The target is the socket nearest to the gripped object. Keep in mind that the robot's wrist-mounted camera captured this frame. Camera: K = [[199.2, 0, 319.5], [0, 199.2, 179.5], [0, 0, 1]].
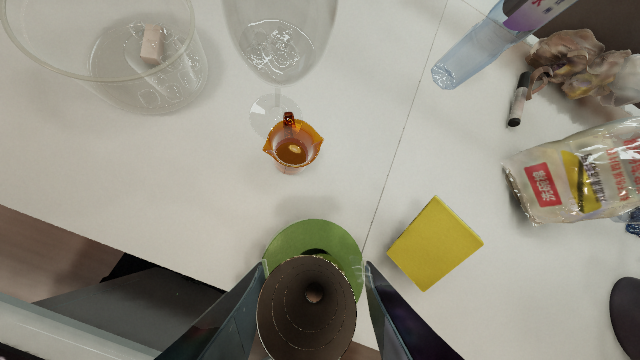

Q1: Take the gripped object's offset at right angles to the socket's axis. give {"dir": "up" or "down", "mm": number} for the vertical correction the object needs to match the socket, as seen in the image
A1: {"dir": "up", "mm": 2.4}
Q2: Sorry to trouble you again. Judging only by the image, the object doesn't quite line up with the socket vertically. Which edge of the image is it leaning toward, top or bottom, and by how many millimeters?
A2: Bottom, 2.4 mm
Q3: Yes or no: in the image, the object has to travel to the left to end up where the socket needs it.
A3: Yes
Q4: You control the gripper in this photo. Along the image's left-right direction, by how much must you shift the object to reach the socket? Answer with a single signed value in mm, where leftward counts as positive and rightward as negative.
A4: +2.5 mm
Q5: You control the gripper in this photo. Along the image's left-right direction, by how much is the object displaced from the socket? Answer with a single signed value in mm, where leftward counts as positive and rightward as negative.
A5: -2.5 mm
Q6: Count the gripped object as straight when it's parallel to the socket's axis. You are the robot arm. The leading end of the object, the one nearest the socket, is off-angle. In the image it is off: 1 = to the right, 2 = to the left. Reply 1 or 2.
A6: 1
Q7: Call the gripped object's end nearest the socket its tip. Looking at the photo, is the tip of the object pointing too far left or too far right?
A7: It's pointing too far right.
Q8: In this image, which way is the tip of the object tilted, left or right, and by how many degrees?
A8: Right, 16 degrees
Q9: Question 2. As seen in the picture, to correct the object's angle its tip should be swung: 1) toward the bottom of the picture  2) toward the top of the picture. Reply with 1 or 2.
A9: 2
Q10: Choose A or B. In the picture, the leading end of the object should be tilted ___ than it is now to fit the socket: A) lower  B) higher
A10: B
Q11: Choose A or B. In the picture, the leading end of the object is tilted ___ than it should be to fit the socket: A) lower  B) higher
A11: A
